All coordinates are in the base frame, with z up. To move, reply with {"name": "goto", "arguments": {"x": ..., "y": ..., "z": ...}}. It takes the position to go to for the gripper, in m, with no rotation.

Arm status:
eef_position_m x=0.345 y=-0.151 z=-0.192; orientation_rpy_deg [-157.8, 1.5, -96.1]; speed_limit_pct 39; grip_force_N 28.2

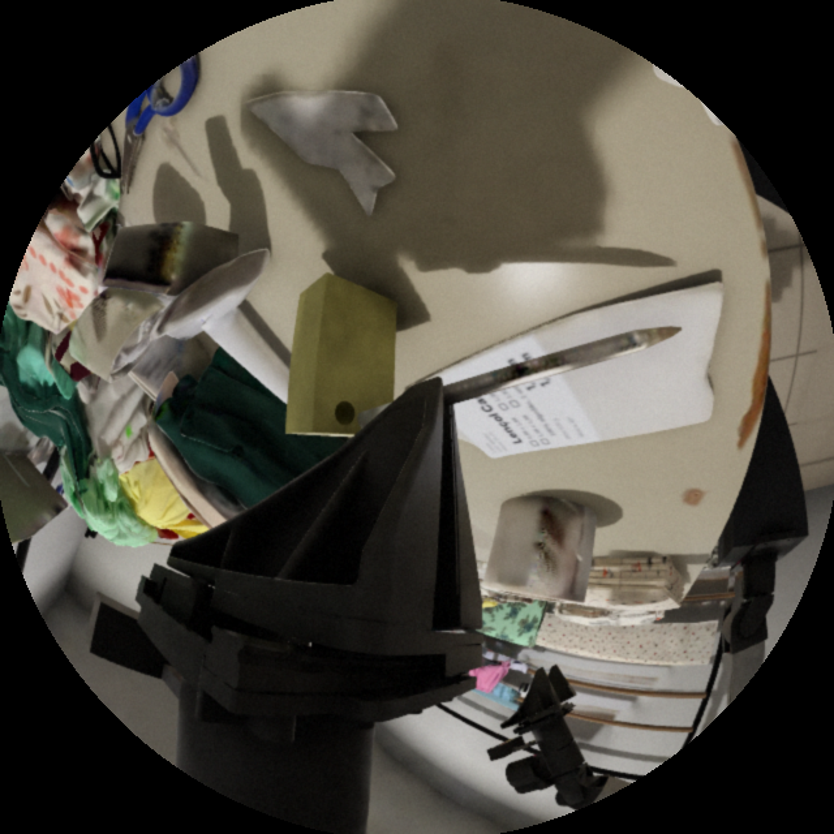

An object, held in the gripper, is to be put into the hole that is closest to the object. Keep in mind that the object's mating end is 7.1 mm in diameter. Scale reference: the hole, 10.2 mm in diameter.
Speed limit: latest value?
39%
